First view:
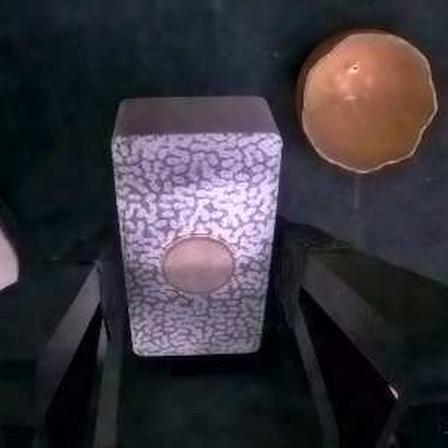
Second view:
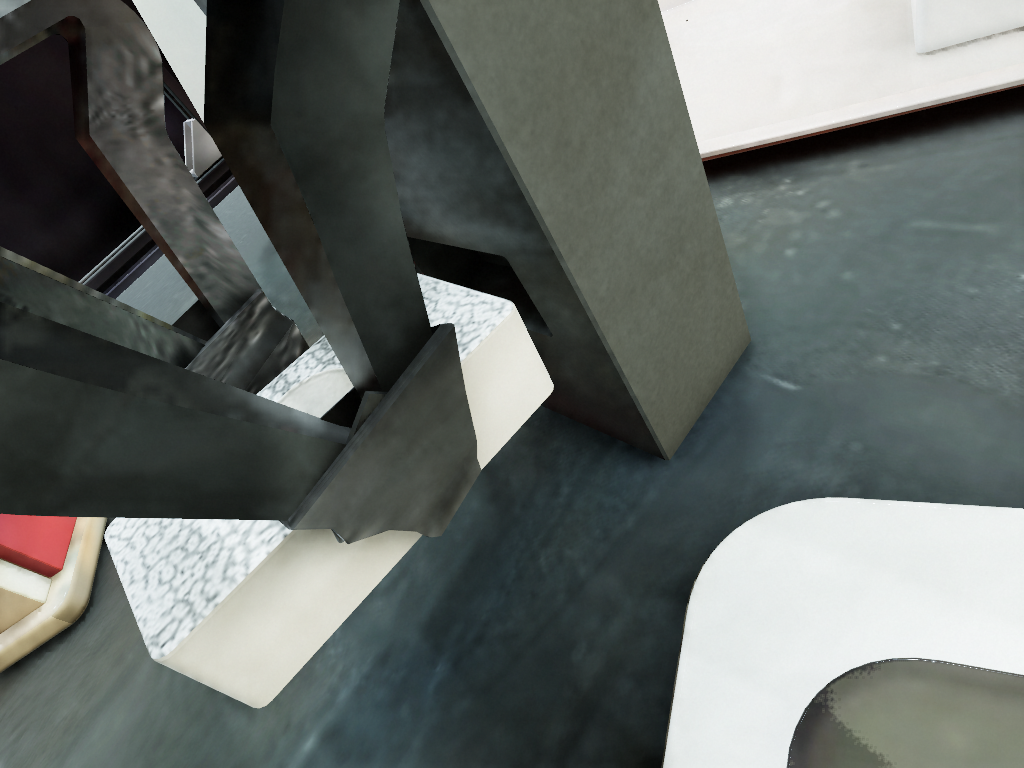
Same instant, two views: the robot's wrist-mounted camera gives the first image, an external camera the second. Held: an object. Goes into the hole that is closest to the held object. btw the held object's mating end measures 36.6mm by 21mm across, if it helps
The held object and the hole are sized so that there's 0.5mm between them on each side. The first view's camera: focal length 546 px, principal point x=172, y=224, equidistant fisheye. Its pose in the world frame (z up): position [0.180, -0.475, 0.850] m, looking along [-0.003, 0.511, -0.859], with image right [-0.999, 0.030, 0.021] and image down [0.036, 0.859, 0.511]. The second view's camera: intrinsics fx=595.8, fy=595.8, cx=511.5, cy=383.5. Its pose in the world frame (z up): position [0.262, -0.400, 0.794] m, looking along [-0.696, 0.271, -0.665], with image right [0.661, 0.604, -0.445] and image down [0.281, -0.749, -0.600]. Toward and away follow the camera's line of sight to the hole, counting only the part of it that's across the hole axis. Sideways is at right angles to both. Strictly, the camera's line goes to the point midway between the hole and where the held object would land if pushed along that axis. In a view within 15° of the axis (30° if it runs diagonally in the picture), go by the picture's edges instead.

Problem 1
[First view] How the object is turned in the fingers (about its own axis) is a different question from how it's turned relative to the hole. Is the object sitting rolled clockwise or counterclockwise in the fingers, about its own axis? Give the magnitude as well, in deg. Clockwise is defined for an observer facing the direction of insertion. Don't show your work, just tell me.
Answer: 0°
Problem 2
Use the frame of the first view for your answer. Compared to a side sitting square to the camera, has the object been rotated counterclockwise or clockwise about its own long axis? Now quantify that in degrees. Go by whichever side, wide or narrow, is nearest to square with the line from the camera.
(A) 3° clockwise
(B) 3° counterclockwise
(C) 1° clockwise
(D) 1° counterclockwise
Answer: B
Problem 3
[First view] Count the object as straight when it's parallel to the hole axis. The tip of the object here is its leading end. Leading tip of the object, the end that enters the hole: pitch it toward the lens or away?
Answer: Toward the lens
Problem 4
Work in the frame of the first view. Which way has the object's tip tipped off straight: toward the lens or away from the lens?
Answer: Away from the lens, by 6°.
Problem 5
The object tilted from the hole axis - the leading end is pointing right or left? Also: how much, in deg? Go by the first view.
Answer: 1° left
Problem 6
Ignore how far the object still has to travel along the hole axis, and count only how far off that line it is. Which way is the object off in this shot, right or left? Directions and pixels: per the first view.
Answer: It's off to the left.
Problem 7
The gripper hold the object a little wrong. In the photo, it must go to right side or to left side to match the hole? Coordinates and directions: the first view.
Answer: Right side
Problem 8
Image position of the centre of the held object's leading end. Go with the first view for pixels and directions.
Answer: x=195, y=329
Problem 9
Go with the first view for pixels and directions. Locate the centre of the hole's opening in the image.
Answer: x=228, y=348
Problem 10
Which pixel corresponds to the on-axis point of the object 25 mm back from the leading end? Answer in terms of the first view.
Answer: x=196, y=267
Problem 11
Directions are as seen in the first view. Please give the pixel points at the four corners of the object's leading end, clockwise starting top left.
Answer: x=137, y=306, x=250, y=303, x=258, y=353, x=134, y=357
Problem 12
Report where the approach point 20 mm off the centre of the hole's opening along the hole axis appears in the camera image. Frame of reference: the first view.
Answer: x=230, y=298
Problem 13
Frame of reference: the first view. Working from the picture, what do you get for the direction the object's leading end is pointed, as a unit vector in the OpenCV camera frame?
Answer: [0.02, 0.80, 0.60]
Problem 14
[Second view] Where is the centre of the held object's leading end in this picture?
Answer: x=476, y=323
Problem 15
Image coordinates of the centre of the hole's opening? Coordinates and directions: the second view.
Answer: x=470, y=283
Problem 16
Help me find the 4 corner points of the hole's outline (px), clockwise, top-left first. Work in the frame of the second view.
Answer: x=393, y=234, x=505, y=256, x=555, y=338, x=445, y=303
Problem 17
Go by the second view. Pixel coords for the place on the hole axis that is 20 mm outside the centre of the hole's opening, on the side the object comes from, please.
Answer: x=408, y=353
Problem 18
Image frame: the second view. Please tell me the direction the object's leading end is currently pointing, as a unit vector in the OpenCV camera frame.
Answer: [0.65, -0.68, 0.33]
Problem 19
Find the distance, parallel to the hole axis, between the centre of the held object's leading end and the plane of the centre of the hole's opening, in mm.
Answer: 8 mm
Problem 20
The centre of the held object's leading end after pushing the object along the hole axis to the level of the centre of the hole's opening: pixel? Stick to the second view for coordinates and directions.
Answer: x=502, y=293
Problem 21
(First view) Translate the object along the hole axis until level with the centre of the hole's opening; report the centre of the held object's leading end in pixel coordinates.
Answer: x=195, y=349
